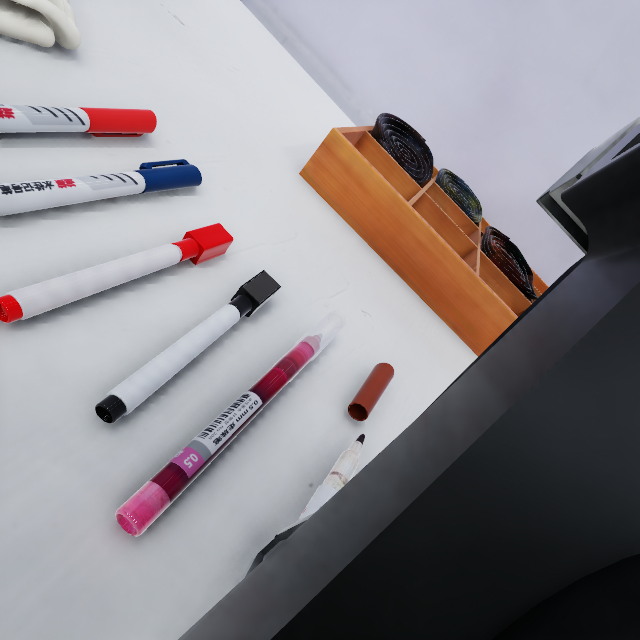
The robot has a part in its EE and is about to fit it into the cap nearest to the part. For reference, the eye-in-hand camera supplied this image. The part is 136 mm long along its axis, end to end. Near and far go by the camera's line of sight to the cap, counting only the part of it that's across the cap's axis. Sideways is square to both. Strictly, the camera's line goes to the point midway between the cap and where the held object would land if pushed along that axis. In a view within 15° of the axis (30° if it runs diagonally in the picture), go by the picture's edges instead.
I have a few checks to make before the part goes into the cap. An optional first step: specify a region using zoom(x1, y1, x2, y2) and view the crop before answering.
zoom(340, 390, 450, 500)
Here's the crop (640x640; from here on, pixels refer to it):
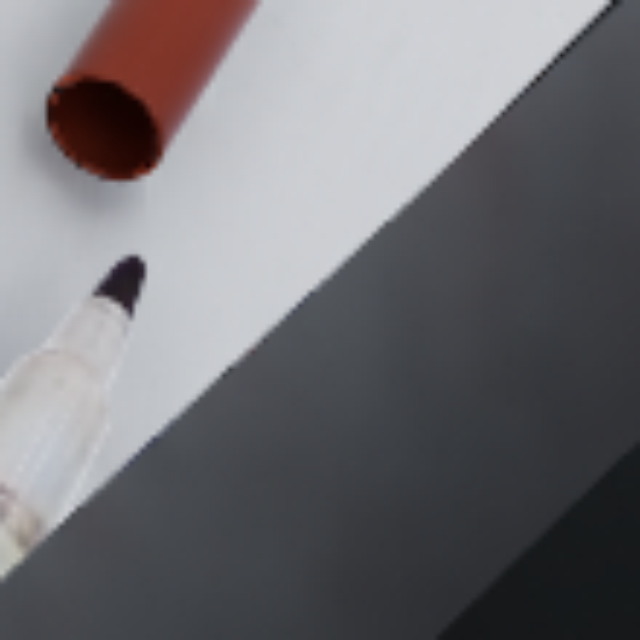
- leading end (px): [137, 260]
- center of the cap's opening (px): [103, 128]
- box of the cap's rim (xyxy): [52, 81, 154, 175]
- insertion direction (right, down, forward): [0.45, -0.37, 0.81]
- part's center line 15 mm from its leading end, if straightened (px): [63, 387]
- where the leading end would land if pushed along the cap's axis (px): [192, 166]
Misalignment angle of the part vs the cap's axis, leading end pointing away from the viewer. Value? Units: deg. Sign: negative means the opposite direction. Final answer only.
0
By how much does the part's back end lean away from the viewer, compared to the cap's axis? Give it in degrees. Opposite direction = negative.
0
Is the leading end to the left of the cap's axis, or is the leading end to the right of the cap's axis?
right
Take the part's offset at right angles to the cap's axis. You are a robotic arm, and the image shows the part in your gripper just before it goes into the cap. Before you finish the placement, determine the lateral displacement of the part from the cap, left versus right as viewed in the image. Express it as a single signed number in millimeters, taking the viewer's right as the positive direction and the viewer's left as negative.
+8 mm
